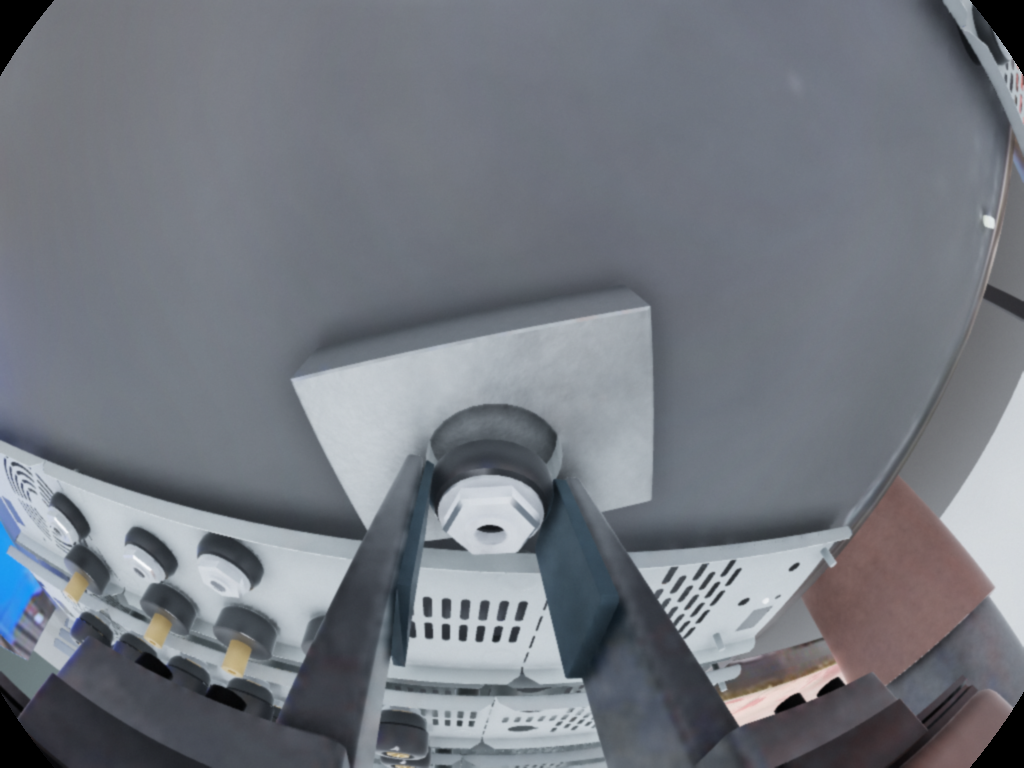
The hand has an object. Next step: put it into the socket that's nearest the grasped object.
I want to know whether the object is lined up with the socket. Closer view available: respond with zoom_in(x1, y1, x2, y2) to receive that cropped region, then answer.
zoom_in(370, 340, 640, 610)
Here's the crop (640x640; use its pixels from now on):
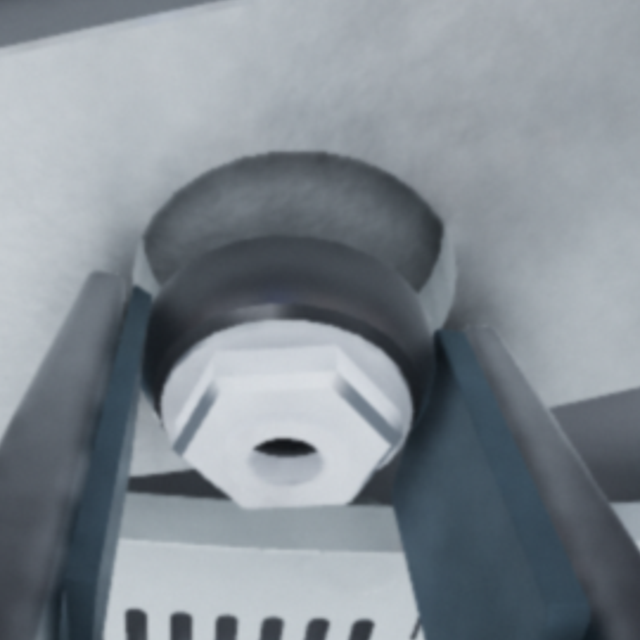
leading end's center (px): (288, 350)
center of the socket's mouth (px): (295, 290)
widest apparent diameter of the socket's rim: 323 px
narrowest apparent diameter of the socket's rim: 252 px
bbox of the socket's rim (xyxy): [133, 150, 456, 403]
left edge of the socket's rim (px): (133, 293)
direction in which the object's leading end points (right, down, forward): [-0.02, -0.49, 0.87]
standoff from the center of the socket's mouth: 4 mm
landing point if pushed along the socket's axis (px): (287, 325)

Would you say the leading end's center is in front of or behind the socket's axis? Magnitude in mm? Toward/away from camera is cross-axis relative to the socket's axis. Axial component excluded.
5 mm behind

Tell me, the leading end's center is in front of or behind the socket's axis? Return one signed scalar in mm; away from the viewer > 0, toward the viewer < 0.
5

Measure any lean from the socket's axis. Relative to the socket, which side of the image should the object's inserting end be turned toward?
Left

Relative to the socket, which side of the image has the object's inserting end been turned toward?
Right
